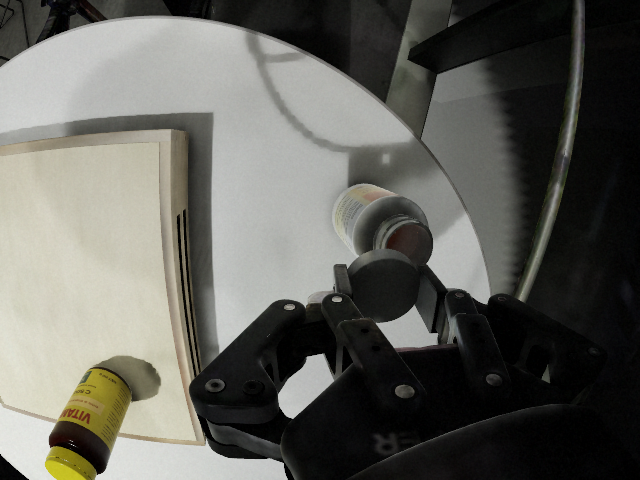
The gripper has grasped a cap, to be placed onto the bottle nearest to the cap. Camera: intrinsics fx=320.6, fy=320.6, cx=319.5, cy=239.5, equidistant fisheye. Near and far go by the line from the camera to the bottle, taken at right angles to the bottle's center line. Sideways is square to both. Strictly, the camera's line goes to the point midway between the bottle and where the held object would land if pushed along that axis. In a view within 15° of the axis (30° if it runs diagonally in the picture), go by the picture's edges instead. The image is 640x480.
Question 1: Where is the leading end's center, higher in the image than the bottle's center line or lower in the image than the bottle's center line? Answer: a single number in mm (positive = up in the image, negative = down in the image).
-25.4
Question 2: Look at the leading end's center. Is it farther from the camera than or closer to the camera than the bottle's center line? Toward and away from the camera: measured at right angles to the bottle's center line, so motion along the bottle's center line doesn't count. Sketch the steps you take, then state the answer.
Leading end at (380, 281), bottle at (409, 249)
Gap along the axis ≈ 22.3 mm
Pushed straight on, it lands at (367, 267)
Its miss has a component of 19.2 px closer to the camera
Scale that way ≈ 1.41 px/mm
Offset = 19.2 / 1.41 = 13.6 mm
Final answer: closer
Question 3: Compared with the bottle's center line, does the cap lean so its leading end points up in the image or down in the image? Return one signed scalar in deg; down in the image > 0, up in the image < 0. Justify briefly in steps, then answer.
Leading end at (380, 281)
10 mm back along its center line: (383, 292)
If it were straight, that would be at (386, 289)
The difference has a component of 3.8 px down in the image
At about 1.93 px/mm, that's 3.8 / 1.93 = 2.0 mm
Its tail end leans asin(2.0 / 10) = 12° that way, so its leading end points up in the image
Final answer: -12
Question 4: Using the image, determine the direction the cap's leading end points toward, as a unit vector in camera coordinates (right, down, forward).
[-0.02, -0.41, 0.91]
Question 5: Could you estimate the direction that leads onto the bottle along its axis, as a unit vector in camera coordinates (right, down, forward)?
[-0.18, -0.29, 0.94]
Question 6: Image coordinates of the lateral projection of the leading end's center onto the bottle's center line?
(426, 261)
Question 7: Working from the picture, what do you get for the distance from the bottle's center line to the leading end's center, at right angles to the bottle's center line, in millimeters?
28.8 mm
